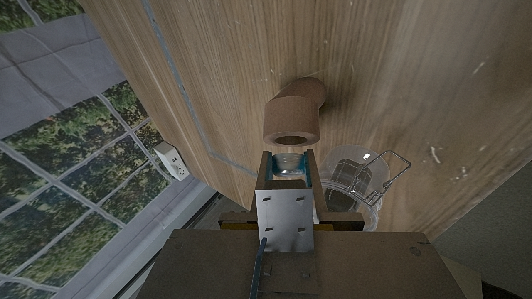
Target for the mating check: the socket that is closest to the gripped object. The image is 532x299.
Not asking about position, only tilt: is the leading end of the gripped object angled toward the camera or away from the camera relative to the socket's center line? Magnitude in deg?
Away, 2.0°
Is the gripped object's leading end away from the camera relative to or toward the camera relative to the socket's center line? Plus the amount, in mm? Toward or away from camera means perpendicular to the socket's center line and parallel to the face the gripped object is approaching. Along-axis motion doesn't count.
Unclear from this view: probably between 7.0 mm toward and 10.0 mm away. A closer look or another angle would help.
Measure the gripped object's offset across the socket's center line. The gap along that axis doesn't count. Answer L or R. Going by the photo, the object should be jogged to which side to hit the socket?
R
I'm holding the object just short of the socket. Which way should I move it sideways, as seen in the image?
Right.
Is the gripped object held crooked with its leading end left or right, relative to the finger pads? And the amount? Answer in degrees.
Right, 1.1°
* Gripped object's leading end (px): [288, 156]
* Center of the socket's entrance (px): [290, 140]
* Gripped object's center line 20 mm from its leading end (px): [288, 176]
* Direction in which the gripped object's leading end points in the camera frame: [0.01, -0.97, 0.26]
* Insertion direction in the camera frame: [0.02, -0.97, 0.22]
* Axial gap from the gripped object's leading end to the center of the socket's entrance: 18.3 mm
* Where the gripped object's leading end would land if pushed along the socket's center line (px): [288, 139]
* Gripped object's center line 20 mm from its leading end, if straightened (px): [288, 176]
